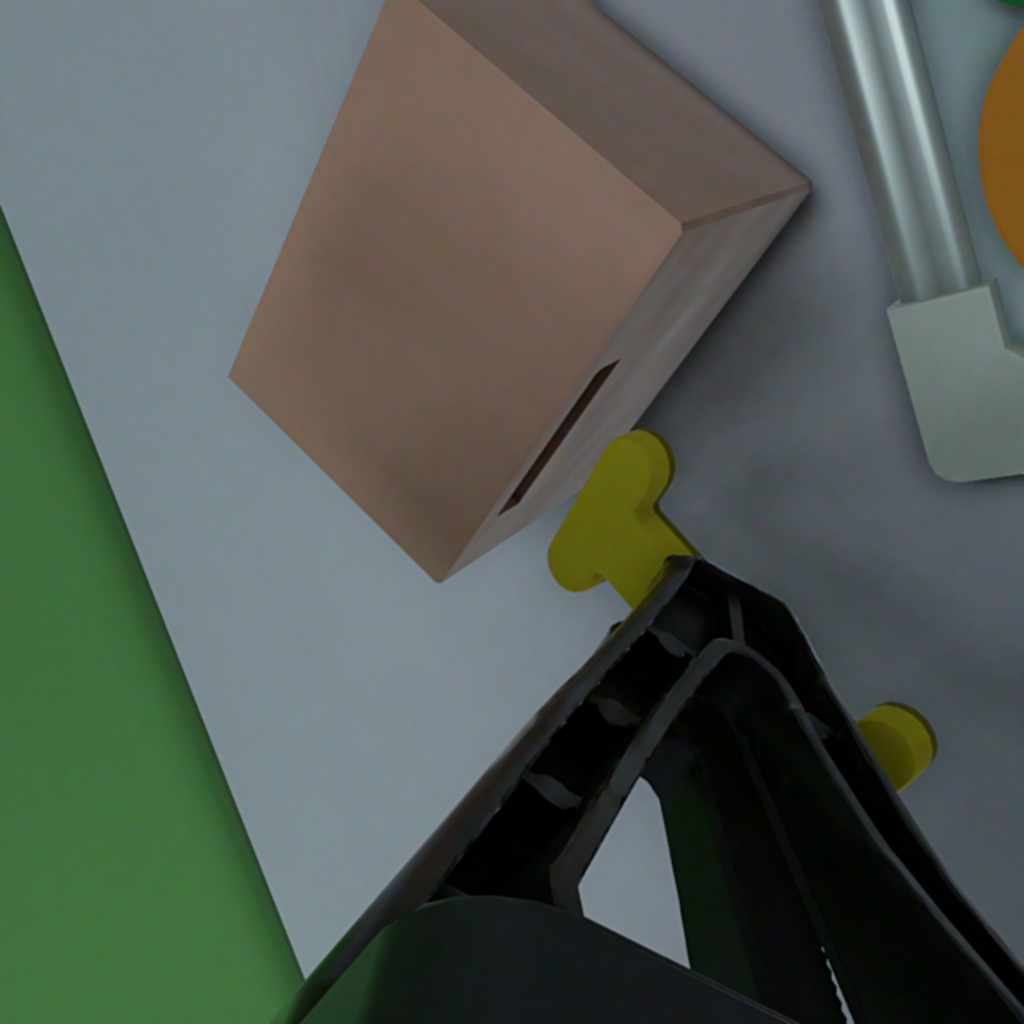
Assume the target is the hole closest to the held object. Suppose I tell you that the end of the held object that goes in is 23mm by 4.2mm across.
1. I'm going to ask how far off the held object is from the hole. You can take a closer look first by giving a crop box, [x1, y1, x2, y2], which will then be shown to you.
[370, 270, 750, 650]
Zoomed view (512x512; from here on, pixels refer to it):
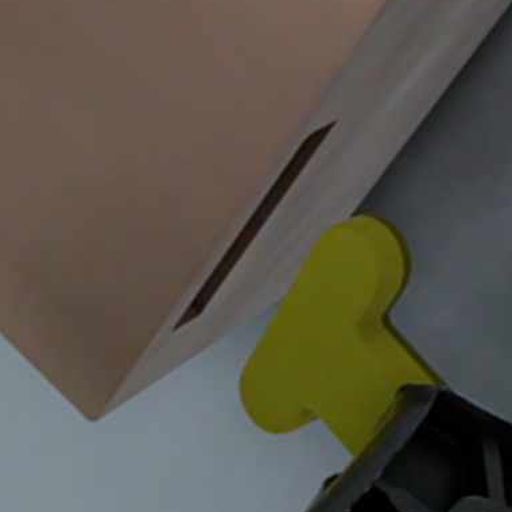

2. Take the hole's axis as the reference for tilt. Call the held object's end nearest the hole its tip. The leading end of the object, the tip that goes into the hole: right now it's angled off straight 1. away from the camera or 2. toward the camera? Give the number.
1

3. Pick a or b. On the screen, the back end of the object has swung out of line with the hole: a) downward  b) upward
a

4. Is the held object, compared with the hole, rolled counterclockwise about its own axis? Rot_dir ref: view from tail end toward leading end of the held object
yes

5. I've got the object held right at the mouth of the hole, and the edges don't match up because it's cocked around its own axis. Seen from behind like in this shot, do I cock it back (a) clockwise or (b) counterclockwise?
a

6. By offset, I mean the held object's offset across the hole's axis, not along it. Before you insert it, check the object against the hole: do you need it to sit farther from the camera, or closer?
Farther

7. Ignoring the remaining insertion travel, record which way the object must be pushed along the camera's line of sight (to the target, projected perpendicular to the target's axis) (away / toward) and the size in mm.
Away, 1.1 mm

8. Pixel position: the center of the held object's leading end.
(290, 296)

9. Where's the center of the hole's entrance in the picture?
(250, 231)

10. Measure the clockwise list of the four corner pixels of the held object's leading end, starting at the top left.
(327, 213), (362, 200), (257, 368), (224, 383)

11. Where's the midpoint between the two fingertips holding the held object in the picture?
(440, 479)

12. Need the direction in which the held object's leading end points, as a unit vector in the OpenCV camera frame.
[-0.60, -0.71, 0.36]

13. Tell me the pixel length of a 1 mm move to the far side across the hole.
2.4

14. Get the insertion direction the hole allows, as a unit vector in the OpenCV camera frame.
[-0.71, -0.68, 0.19]

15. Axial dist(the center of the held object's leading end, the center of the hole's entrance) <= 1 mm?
no

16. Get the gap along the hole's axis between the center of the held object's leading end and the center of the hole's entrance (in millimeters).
6.5

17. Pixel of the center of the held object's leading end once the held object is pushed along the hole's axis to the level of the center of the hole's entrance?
(234, 244)

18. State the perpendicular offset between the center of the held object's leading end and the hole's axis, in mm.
2.0
